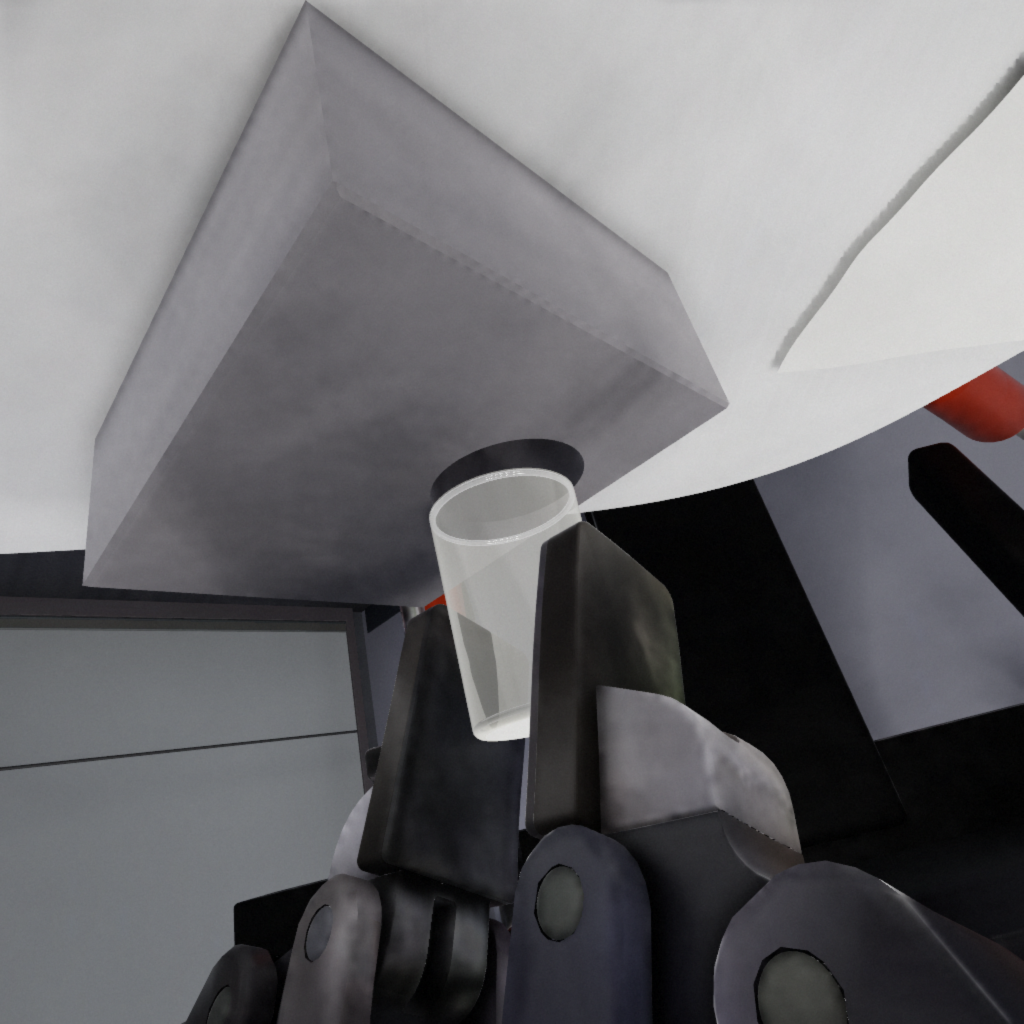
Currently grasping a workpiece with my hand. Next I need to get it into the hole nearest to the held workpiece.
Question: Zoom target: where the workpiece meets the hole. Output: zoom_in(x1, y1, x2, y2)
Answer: zoom_in(340, 410, 650, 720)
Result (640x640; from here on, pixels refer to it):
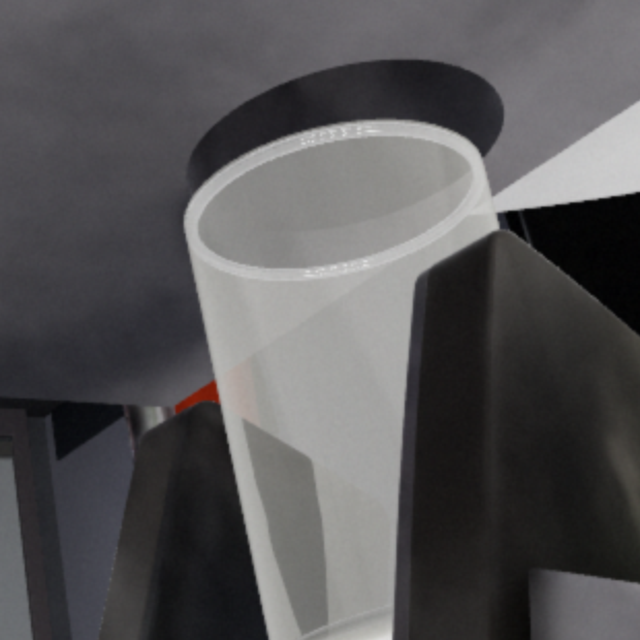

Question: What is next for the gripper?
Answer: Move the workpiece 1.8 mm right and 3.4 mm toward the camera. Then push it straight in.
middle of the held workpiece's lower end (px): (335, 202)
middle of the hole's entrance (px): (347, 154)
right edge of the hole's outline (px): (504, 114)
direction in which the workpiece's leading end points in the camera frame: [-0.21, -0.87, 0.45]
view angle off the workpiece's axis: 63 deg
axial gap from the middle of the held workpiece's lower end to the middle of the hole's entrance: 2.1 mm
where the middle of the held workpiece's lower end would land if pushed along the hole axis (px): (329, 179)
